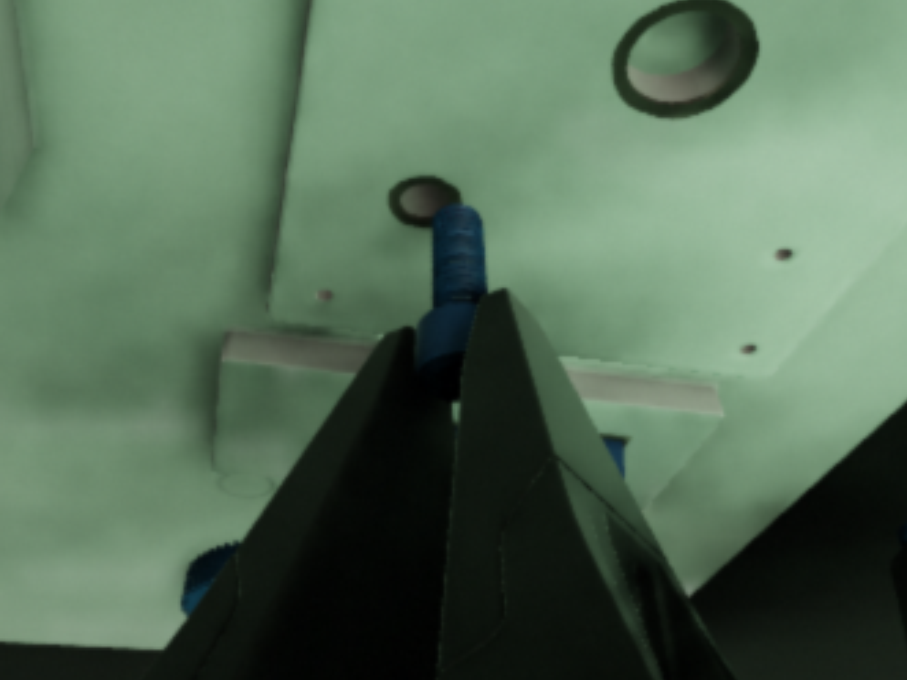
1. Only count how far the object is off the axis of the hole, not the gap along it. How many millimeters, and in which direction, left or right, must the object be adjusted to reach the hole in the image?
5.2 mm, left
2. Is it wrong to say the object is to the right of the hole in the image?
No
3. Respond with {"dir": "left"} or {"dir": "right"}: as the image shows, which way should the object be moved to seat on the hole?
{"dir": "left"}
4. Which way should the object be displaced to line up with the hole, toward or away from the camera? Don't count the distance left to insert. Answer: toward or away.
away
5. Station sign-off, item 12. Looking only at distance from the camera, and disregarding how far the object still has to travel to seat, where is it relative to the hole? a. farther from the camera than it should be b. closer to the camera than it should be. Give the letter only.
b
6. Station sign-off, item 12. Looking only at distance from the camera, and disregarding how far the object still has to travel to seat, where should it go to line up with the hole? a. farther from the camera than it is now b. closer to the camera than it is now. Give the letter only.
a
